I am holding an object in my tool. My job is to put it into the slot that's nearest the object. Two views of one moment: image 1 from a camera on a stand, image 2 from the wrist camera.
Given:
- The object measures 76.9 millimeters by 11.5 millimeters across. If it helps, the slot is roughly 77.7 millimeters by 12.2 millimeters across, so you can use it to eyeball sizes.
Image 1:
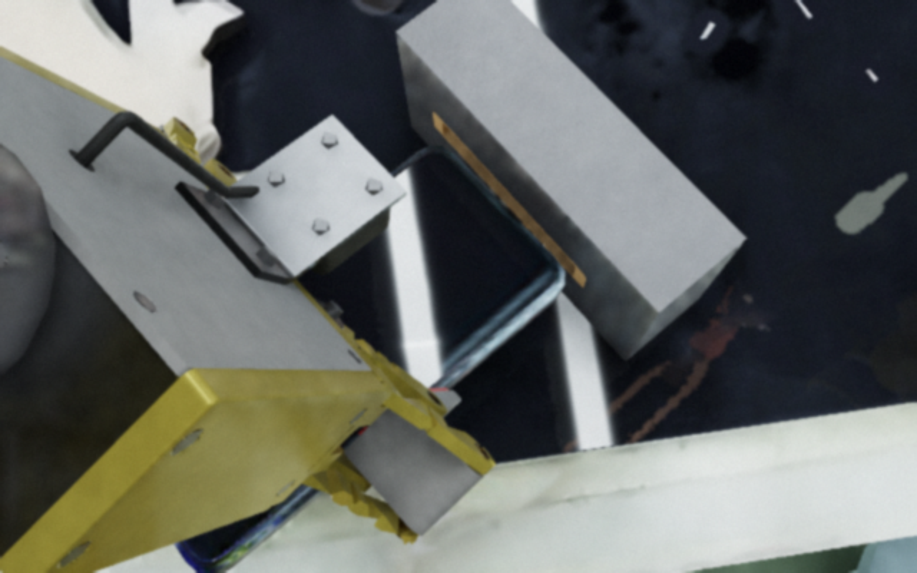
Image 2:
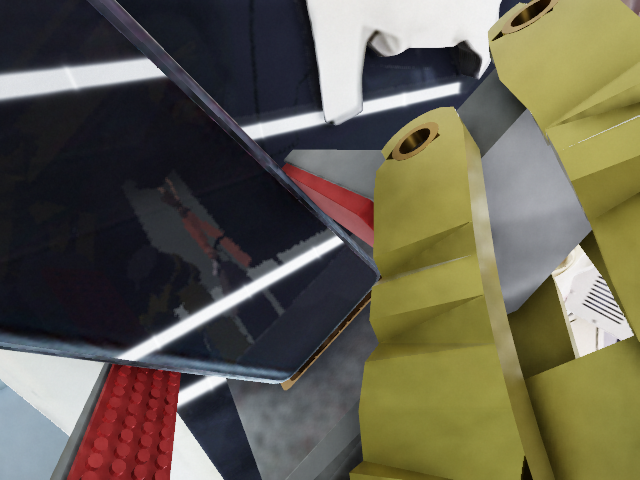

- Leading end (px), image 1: [503, 210]
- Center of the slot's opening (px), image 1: [506, 198]
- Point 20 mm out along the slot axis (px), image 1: [467, 229]
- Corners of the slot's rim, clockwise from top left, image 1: [442, 121], [576, 266], [573, 276], [443, 135]
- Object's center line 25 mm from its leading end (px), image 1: [455, 249]
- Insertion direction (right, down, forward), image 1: [0.77, -0.62, 0.16]
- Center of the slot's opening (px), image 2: [337, 319]
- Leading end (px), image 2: [329, 322]
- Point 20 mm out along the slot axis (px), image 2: [317, 305]
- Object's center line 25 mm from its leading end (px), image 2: [304, 311]
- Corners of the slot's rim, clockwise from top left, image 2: [379, 260], [394, 272], [292, 383], [282, 365]
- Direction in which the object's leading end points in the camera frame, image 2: [0.48, 0.42, 0.77]
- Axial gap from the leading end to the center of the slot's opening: 5 mm
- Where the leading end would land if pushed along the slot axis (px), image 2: [334, 325]
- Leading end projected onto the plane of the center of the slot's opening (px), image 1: [512, 202]

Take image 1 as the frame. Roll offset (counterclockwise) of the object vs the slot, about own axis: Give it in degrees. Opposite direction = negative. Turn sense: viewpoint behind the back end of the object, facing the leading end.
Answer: -1

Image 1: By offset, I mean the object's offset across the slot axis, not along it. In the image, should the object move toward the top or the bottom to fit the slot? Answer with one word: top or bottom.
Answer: top

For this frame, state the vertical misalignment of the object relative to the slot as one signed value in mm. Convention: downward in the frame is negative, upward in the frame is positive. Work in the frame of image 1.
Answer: -3 mm

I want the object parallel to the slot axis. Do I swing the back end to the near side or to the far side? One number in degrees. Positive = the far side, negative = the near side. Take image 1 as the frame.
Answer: 8

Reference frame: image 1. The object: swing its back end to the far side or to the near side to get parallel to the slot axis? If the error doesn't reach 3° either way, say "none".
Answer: Far side

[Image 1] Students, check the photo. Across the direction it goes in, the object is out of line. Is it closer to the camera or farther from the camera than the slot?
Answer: Closer

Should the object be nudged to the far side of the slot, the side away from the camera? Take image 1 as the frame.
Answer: Yes

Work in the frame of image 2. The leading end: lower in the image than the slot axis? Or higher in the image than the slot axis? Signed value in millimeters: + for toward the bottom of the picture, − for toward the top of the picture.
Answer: 3

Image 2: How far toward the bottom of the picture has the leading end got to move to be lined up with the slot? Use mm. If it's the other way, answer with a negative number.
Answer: -3
